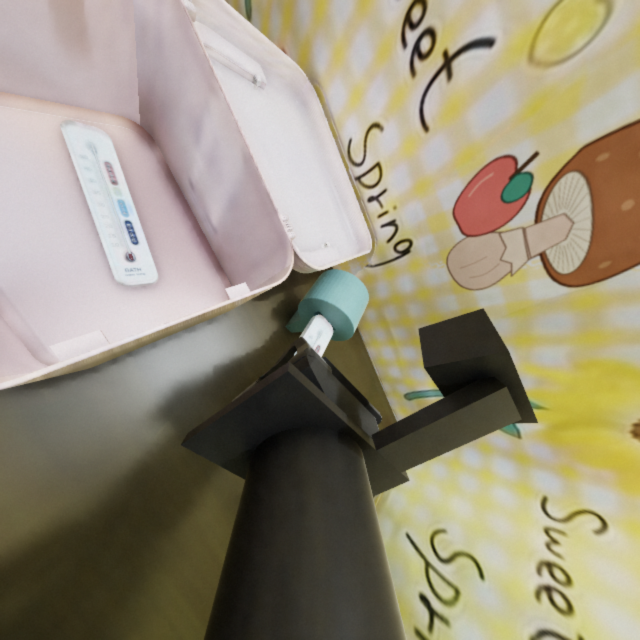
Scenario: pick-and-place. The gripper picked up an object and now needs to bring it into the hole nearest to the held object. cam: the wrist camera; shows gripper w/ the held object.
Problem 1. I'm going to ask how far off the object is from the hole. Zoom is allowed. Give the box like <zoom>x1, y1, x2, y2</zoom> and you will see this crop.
<zoom>270, 270, 370, 370</zoom>
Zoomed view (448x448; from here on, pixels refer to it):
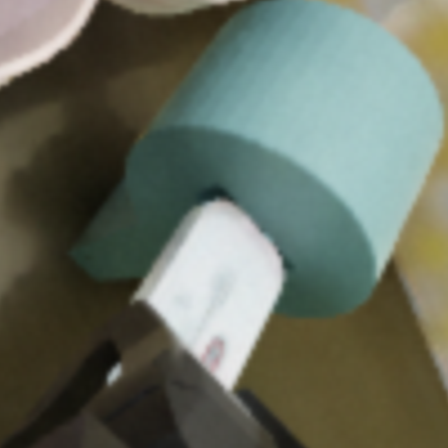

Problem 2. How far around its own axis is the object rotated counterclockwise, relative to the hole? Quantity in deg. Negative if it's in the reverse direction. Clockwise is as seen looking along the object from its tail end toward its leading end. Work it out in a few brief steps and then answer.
Across its leading end, its midline runs from [217, 200] to [272, 259]
Matched to the hole, that would run from [218, 199] to [271, 260]
So it's rolled about 2° counterclockwise
=> +2

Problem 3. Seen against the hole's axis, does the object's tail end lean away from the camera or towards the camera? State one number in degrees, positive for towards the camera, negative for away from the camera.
+5

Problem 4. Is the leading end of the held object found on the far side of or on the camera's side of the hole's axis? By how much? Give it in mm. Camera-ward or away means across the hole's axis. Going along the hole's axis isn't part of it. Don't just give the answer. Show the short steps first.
Leading end at [245, 230], hole at [244, 231]
Gap along the axis ≈ 0.8 mm
Pushed straight in, it lands at [246, 228]
Its miss has a component of 4.3 px towards the camera
Scale that way ≈ 2.12 px/mm
Offset = 4.3 / 2.12 = 2.0 mm
=> Camera's side, 2.0 mm

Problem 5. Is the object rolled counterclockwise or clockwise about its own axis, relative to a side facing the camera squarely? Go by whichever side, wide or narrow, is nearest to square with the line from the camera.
Clockwise

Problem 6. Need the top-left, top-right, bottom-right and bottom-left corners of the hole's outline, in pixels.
[190, 193], [220, 184], [296, 269], [265, 274]

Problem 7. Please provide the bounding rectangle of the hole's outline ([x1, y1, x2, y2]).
[190, 184, 296, 274]

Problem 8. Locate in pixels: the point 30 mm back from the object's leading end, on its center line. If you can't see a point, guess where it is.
[194, 320]

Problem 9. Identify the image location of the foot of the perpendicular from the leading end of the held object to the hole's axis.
[242, 234]
